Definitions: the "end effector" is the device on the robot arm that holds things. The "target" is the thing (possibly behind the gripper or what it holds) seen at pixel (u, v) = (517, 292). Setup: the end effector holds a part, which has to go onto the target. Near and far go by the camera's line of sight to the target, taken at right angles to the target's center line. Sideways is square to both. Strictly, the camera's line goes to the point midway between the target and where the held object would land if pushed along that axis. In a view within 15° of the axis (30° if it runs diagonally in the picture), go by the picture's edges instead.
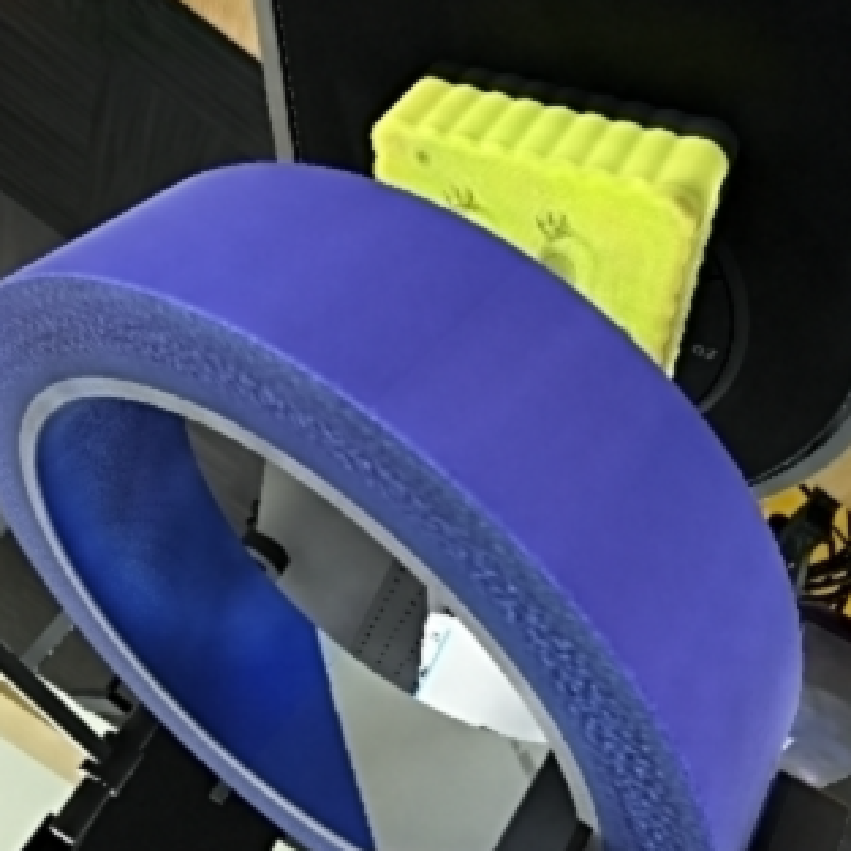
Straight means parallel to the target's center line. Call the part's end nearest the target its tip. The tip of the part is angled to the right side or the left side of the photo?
It is angled to the right side.
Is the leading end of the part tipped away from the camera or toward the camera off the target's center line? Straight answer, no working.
away
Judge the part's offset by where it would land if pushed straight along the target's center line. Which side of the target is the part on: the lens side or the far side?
the far side
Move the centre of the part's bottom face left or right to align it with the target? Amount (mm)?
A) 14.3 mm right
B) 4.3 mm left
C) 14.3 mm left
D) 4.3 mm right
B
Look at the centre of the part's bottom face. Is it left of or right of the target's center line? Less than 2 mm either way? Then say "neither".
right
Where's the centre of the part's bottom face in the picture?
[397, 537]
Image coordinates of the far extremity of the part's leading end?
[312, 662]
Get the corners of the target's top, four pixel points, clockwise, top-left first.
[366, 112], [711, 196], [647, 446], [385, 357]
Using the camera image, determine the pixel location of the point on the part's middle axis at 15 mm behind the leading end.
[327, 618]
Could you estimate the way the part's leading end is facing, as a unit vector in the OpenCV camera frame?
[0.54, -0.56, 0.63]
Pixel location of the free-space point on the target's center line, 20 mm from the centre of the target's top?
[465, 371]
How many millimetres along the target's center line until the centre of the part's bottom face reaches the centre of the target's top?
46.8 mm
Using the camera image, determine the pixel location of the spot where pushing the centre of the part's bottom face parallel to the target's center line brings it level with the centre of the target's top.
[530, 322]
